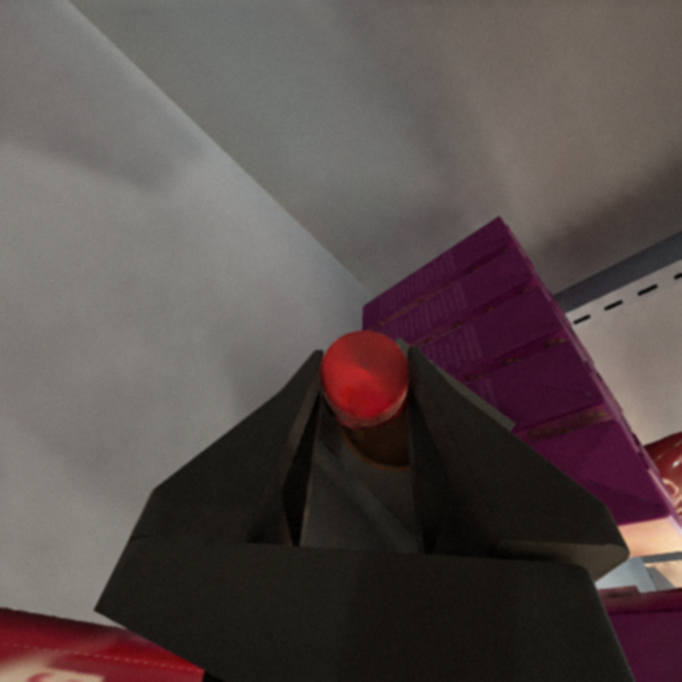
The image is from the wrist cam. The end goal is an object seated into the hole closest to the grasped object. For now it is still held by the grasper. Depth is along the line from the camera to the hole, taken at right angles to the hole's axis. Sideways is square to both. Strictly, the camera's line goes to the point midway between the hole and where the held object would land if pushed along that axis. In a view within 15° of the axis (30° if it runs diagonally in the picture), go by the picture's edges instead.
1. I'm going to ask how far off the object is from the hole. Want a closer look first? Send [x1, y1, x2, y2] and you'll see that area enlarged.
[230, 280, 520, 570]
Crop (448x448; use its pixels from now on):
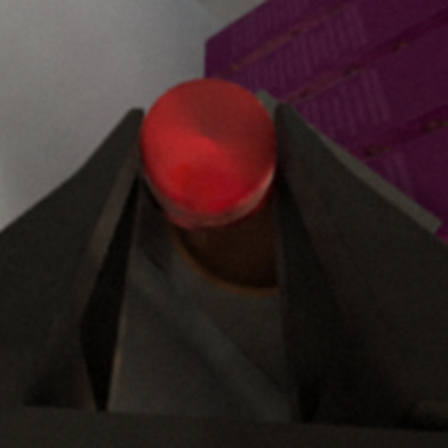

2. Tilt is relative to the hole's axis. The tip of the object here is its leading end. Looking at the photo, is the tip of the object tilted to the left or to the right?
To the right.

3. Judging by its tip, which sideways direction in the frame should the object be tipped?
Left

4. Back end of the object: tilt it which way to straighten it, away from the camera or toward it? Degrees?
Away from the camera, 27°

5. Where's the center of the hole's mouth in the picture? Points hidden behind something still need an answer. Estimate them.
[243, 219]

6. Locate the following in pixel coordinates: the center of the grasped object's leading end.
[207, 165]

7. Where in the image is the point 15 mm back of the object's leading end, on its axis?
[208, 148]

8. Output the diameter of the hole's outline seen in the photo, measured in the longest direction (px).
149

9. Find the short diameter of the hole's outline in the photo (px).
117

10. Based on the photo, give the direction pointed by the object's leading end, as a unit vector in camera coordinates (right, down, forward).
[0.05, 0.37, 0.93]

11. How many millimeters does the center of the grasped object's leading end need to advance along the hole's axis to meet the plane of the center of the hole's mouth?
17 mm

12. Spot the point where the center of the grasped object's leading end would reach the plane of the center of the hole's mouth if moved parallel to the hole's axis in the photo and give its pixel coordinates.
[192, 204]

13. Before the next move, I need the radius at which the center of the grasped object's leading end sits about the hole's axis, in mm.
14
